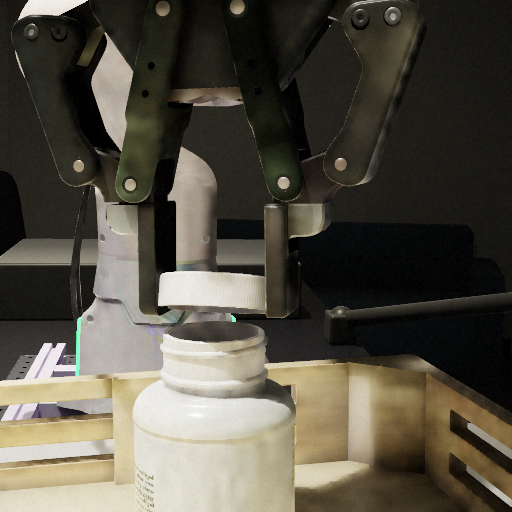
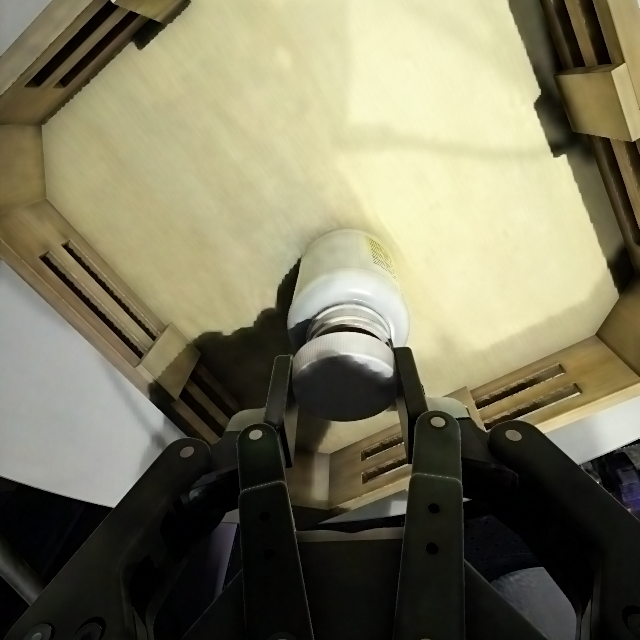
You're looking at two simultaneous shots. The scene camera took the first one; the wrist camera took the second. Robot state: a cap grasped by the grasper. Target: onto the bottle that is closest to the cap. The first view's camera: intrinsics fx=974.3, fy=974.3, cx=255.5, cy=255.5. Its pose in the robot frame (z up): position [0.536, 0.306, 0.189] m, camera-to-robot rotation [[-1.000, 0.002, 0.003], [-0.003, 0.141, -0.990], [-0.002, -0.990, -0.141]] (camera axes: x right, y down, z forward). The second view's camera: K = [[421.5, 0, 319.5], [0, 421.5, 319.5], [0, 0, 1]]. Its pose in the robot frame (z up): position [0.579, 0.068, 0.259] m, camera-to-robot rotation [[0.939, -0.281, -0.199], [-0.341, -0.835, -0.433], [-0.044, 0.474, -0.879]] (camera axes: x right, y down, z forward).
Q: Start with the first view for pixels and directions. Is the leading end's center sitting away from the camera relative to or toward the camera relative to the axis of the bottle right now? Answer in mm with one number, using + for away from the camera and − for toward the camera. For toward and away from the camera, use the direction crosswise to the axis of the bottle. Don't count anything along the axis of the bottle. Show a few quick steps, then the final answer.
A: The first view: leading end at [217, 309], bottle at [213, 331]
The second view: leading end at [344, 368], bottle at [349, 361]
Let g be the gap along the axis, d the offset away from the first view's camera, and s the offset to the right in the first view
s ≈ 1.3 mm
In the first view it looks 7.4 mm out along the axis: 0.98 g + 0.22 d = 7.4
In the second view it looks 2.9 mm out along the axis: 0.56 g + 0.78 d + 0.27 s = 2.9
Solving: g = 8.1 mm, d = -2.6 mm
=> -2.6
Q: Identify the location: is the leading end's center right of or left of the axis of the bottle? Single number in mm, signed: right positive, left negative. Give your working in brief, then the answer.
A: Leading end at [217, 309], bottle at [213, 331]
Gap along the axis ≈ 8.1 mm
Pushed straight on, it lands at [217, 332]
Its miss has a component of 3.7 px right
Scale that way ≈ 2.9 px/mm
Offset = 3.7 / 2.9 = 1.3 mm
=> 1.3
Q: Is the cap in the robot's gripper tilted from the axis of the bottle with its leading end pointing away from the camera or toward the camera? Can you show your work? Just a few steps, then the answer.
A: If it were straight, the cap would be seen about 79° from end-on
It's seen about 93° from end-on
Its back end leans 93 - 79 = 14° away from the camera, so its leading end points toward the camera
=> Toward
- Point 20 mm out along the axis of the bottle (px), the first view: [213, 274]
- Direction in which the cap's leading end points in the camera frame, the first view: [-0.05, 0.99, -0.11]
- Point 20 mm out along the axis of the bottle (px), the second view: [350, 391]
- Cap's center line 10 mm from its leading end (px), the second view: [345, 389]
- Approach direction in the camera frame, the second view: [0.04, -0.47, 0.88]
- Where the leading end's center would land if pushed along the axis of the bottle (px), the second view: [344, 357]
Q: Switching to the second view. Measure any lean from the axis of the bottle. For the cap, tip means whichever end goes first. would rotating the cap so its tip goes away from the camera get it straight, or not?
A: yes
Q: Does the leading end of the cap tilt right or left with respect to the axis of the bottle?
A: Left
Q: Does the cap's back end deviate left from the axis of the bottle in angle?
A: No
